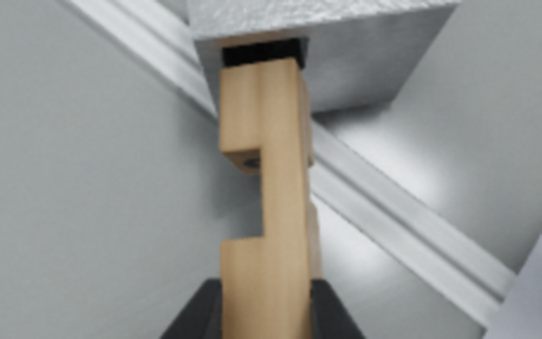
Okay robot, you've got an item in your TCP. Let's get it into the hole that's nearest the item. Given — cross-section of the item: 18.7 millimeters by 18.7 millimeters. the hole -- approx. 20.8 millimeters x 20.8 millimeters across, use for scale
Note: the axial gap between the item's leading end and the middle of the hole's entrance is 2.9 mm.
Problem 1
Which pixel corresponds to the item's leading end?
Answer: [266, 78]
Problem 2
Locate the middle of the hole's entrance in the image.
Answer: [264, 59]
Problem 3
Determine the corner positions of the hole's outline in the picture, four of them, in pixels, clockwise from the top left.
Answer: [218, 48], [309, 35], [304, 69], [225, 80]
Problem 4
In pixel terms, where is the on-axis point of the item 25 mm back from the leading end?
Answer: [270, 175]
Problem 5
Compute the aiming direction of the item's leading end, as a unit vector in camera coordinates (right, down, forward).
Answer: [-0.04, -0.90, 0.43]
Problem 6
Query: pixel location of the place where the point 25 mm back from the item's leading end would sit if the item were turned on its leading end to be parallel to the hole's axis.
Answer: [281, 176]
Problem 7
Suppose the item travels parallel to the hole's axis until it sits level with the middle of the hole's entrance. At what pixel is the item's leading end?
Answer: [264, 68]
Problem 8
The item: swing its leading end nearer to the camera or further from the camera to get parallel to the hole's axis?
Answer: nearer
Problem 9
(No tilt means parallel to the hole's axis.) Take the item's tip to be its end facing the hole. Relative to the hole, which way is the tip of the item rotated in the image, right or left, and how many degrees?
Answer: Right, 6 degrees
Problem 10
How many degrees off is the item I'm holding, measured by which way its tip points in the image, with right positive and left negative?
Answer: 6°
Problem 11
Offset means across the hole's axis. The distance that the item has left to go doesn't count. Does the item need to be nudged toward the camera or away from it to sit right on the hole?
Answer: Toward it
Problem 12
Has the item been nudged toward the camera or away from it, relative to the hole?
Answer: Away from it
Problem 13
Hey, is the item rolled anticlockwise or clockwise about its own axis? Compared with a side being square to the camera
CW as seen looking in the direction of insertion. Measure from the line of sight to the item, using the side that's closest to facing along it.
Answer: anticlockwise
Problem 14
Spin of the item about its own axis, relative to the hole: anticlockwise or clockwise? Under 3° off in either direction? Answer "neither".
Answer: anticlockwise
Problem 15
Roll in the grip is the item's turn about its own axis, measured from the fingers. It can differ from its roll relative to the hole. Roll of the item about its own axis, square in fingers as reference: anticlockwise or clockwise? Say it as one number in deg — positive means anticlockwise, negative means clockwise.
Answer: 13
